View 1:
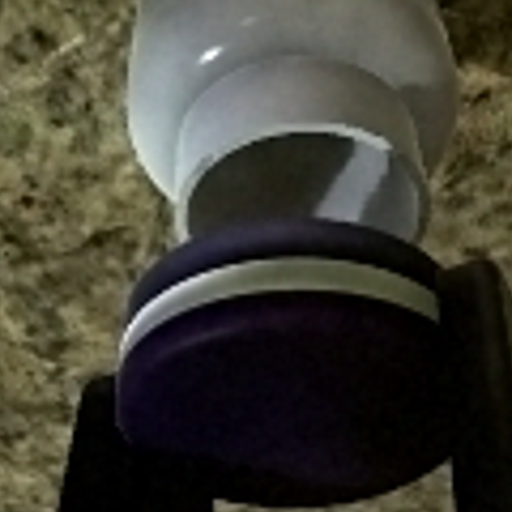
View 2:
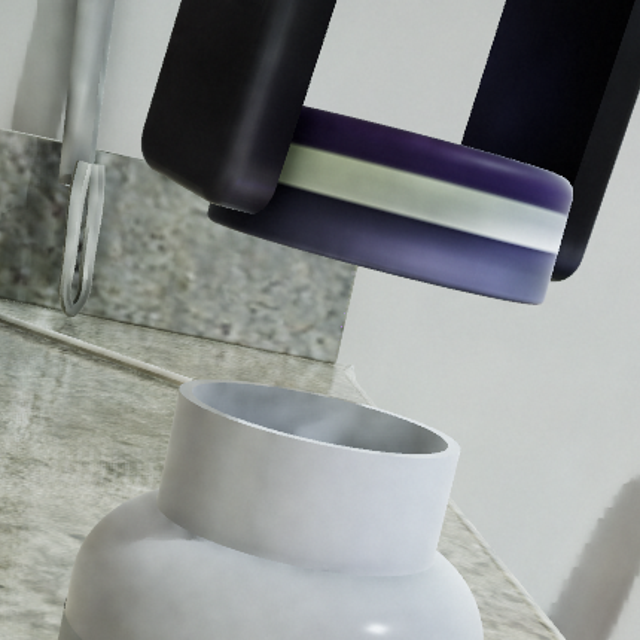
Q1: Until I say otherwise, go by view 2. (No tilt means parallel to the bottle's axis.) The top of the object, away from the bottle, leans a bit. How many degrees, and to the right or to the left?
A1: 2° to the right
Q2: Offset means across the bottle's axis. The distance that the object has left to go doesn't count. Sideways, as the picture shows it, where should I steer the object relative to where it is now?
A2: Further left
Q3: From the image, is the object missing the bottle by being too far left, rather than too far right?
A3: No
